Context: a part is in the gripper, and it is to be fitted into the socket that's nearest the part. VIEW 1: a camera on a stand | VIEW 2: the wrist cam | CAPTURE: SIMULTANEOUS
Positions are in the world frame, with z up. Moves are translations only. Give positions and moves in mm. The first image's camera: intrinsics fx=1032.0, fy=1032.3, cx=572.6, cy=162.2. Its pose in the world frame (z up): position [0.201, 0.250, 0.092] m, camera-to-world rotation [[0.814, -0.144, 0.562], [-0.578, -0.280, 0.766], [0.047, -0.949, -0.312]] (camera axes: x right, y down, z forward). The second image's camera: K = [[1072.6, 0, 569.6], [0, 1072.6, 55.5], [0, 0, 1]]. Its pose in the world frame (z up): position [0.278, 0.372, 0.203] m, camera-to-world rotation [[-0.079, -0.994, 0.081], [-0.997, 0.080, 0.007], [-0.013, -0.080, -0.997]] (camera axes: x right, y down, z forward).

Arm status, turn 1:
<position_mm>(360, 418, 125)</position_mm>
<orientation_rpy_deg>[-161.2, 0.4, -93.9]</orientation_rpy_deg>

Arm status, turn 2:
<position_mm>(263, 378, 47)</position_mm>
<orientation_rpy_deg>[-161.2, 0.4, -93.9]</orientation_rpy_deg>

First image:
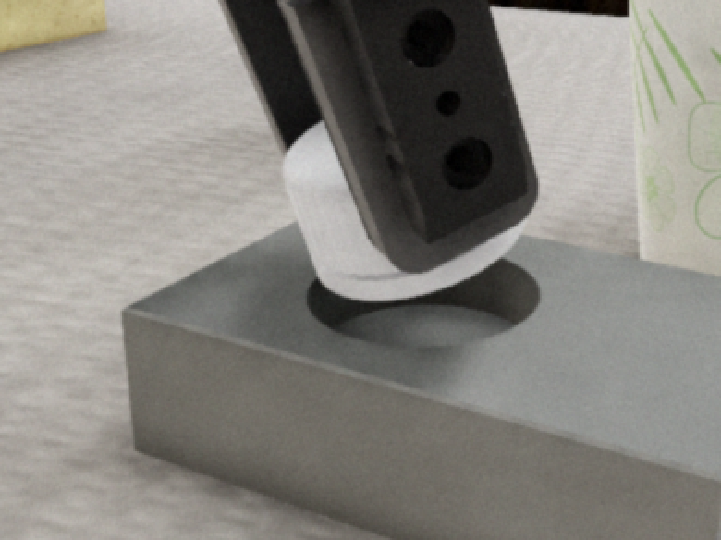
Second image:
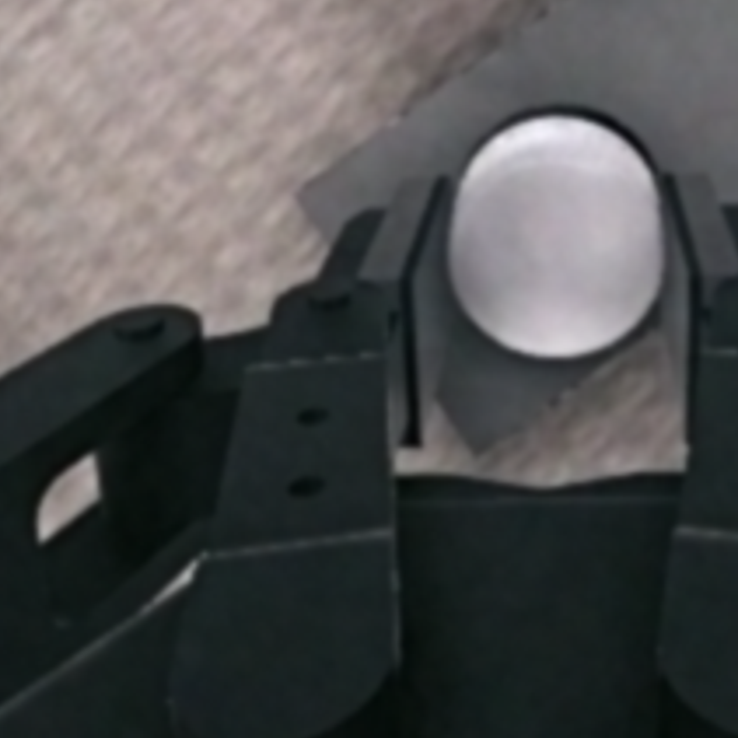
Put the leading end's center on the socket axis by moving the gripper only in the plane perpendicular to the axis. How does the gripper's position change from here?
(0, 0, 0)
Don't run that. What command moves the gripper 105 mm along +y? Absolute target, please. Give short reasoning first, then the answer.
Now at (263, 378, 47)
Move by (0, 105, 0)
x: 263 + 0 = 263
y: 378 + 105 = 483
z: 47 + 0 = 47
Answer: (263, 483, 47)
